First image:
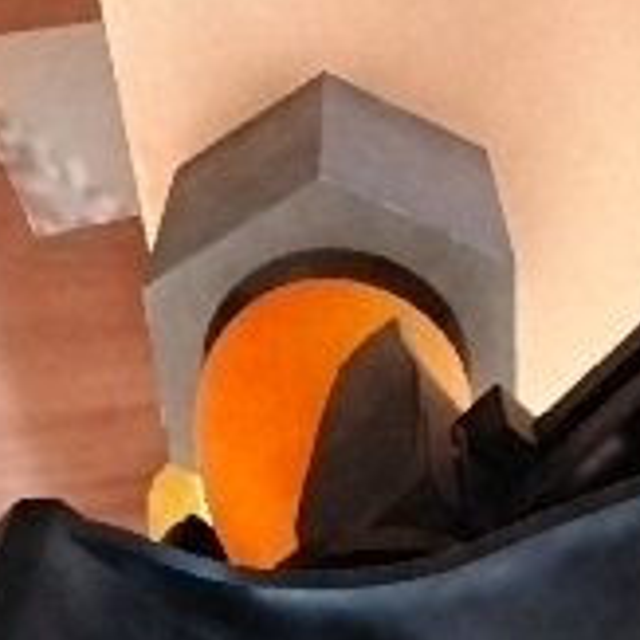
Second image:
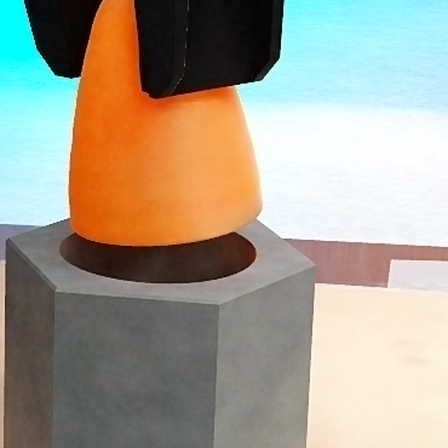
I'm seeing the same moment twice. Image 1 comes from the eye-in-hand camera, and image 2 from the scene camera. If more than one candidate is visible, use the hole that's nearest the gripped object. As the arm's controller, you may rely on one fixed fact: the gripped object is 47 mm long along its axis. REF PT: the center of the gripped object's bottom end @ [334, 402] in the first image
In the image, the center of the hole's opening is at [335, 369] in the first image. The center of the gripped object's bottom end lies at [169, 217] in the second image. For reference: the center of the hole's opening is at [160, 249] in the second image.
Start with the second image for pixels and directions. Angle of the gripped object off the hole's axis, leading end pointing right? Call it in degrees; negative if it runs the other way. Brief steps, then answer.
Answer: Leading end at [169, 217]
20 mm back along its center line: [159, 114]
If it were straight, that would be at [172, 114]
The difference has a component of 13.5 px left
At about 5.46 px/mm, that's 13.5 / 5.46 = 2.5 mm
Its back end leans asin(2.5 / 20) = 7° that way, so its leading end points right
So: 7
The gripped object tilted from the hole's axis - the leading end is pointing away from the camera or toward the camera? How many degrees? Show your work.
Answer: If it were straight, the gripped object would be seen about 72° from end-on
It's seen about 73° from end-on
Its back end leans 73 - 72 = 1° away from the camera, so its leading end points toward the camera
So: toward, 1°
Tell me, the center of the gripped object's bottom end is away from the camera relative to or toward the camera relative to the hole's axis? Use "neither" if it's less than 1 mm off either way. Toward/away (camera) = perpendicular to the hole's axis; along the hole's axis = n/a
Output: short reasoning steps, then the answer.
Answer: The second image: leading end at [169, 217], hole at [160, 249]
The first image: leading end at [334, 402], hole at [335, 369]
Let g be the gap along the axis, d the offset away from the second image's camera, and s the offset to the right in the second image
s ≈ 1.4 mm
In the second image it looks 6.1 mm out along the axis: 0.95 g + 0.32 d = 6.1
In the first image it looks -0.1 mm across the axis (right is positive): 0.97 d + 0.23 s = -0.1
Solving: g = 6.6 mm, d = -0.4 mm
So: neither
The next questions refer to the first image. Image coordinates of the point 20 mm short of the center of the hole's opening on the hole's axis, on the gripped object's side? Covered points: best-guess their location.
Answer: [334, 446]
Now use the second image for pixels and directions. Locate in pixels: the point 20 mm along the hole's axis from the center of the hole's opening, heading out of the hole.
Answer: [163, 147]
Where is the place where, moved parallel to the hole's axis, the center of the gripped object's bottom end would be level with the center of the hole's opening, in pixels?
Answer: [168, 250]
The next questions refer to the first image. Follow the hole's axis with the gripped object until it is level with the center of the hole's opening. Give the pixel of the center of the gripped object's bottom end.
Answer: [334, 378]
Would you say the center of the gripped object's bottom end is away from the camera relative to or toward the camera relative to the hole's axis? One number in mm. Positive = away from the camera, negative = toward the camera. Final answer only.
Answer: 1.5
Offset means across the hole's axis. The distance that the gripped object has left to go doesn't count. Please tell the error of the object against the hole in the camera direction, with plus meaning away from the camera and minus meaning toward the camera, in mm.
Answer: +1.5 mm
